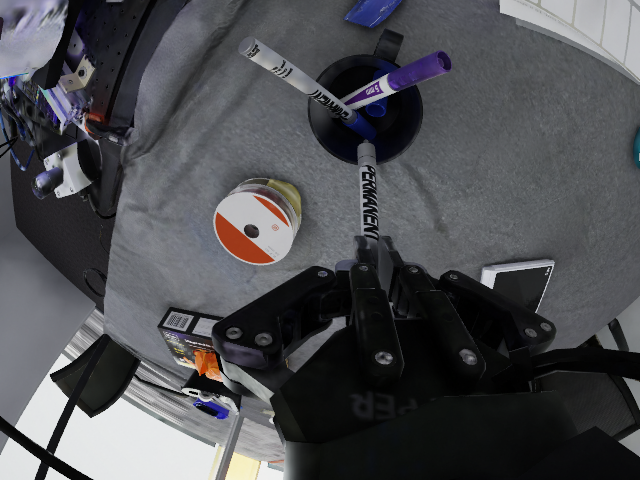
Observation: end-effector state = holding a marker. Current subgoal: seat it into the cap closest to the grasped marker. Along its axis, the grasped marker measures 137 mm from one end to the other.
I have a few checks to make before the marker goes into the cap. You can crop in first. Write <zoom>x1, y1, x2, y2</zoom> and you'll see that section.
<zoom>310, 60, 450, 200</zoom>
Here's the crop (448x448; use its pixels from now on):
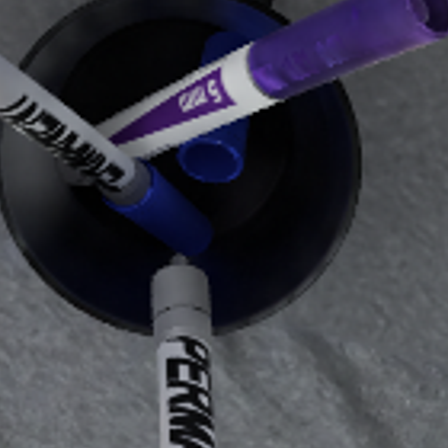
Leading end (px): (178, 255)
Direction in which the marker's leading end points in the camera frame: [0.04, -0.94, 0.34]
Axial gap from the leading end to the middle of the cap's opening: 3.55 cm
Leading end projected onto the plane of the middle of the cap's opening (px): (201, 147)
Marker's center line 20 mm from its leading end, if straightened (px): (162, 326)

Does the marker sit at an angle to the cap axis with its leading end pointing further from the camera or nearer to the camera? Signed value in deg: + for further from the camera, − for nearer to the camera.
+4

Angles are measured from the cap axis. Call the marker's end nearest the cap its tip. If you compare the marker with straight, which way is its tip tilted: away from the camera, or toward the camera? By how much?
Away from the camera, 4 degrees

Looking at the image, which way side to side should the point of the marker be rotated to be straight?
Right

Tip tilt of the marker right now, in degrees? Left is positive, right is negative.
+12°

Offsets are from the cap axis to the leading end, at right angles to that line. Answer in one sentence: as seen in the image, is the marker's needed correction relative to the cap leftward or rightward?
Its needed correction is rightward.

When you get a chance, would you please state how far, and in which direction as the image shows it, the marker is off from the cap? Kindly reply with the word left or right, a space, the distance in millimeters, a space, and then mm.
left 2.9 mm
